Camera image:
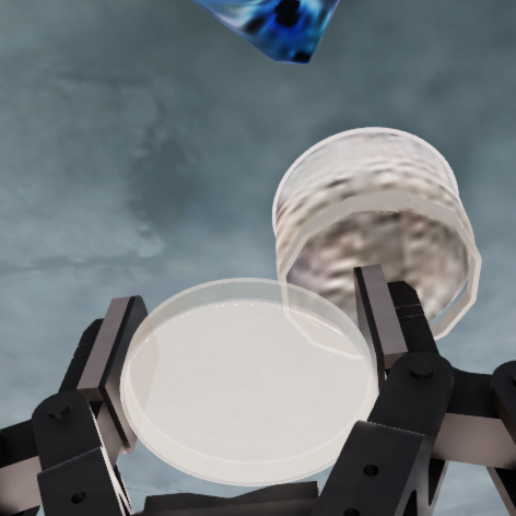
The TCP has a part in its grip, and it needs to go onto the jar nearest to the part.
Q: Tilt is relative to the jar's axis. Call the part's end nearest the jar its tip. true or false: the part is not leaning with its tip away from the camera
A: false
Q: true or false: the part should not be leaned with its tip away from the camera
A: true
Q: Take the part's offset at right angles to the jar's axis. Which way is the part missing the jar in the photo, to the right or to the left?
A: It's missing it to the left.
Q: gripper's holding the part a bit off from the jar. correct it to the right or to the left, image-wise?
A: to the right
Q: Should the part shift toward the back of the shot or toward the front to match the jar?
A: Toward the front
